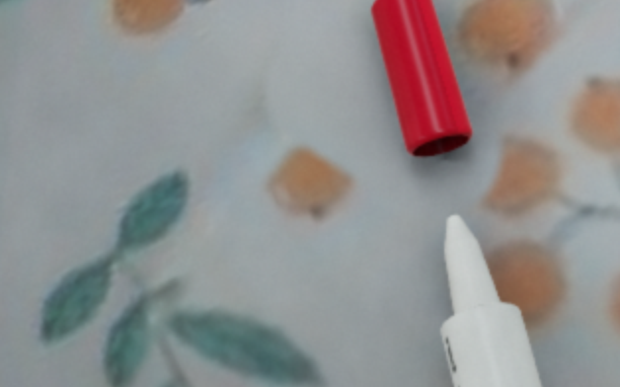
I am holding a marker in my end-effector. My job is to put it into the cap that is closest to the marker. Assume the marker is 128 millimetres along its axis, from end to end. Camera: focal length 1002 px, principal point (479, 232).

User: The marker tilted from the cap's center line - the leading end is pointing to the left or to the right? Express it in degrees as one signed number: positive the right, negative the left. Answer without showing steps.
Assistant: 1
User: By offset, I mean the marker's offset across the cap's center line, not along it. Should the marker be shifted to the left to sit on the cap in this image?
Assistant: No
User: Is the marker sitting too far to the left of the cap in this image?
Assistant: Yes
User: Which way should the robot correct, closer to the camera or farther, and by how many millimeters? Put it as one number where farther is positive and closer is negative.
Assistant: +2.6 mm
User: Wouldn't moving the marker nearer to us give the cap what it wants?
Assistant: No
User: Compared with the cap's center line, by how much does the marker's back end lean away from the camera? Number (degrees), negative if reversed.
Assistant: -16
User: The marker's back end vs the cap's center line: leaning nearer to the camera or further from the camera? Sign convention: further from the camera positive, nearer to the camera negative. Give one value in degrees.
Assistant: -16
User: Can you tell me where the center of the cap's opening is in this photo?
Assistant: (440, 145)
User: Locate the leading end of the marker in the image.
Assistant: (453, 217)
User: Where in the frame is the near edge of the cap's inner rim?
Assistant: (438, 138)
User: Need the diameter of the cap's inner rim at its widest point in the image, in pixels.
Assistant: 58
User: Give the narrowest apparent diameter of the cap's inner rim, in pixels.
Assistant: 16
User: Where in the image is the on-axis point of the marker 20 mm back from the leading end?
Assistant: (473, 295)
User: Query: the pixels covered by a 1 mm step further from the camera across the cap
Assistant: 1.1
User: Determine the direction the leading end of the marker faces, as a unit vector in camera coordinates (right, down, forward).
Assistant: [-0.24, -0.87, 0.44]
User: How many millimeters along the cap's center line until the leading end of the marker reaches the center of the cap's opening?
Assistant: 17.9 mm
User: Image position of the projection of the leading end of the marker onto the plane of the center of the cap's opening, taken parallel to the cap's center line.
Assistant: (433, 145)
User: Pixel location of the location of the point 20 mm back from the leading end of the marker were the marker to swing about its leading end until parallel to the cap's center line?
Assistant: (477, 301)
